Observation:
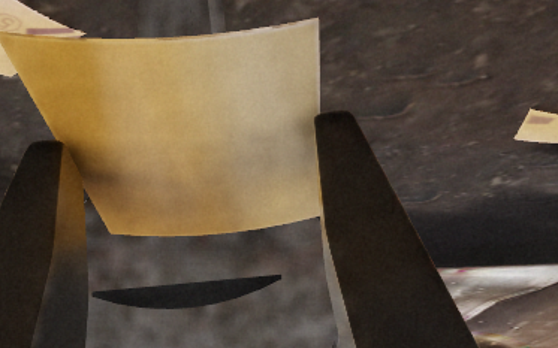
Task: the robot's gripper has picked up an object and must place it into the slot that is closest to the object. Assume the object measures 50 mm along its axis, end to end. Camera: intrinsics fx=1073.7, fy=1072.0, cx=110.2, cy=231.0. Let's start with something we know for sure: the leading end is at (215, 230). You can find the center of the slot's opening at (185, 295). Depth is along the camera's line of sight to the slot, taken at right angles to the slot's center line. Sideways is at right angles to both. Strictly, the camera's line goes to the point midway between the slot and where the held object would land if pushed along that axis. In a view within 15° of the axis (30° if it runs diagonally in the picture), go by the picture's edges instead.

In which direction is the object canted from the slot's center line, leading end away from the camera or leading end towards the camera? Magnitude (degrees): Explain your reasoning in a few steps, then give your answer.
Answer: If it were straight, the object would be seen about 22° from end-on
It's seen about 24° from end-on
Its tail end leans 24 - 22 = 2° away from the camera, so its leading end points towards the camera
Answer: towards, 2°

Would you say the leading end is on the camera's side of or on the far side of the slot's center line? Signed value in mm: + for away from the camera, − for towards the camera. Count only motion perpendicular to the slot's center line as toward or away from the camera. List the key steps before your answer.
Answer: Leading end at (215, 230), slot at (185, 295)
Gap along the axis ≈ 32.0 mm
Pushed straight in, it lands at (246, 300)
Its miss has a component of 31.8 px towards the camera
Scale that way ≈ 5.99 px/mm
Offset = 31.8 / 5.99 = 5.3 mm
Answer: -5.3

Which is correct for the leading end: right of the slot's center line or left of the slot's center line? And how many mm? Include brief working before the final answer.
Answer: Leading end at (215, 230), slot at (185, 295)
Gap along the axis ≈ 32.0 mm
Pushed straight in, it lands at (246, 300)
Its miss has a component of 51.6 px right
Scale that way ≈ 6.31 px/mm
Offset = 51.6 / 6.31 = 8.2 mm
Answer: right, 8.2 mm

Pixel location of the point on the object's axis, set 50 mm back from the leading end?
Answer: (127, 21)

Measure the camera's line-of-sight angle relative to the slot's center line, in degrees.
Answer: 20°

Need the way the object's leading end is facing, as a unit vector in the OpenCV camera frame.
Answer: [0.24, 0.37, 0.90]

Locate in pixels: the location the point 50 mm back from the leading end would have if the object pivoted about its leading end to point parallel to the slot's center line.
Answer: (130, 33)
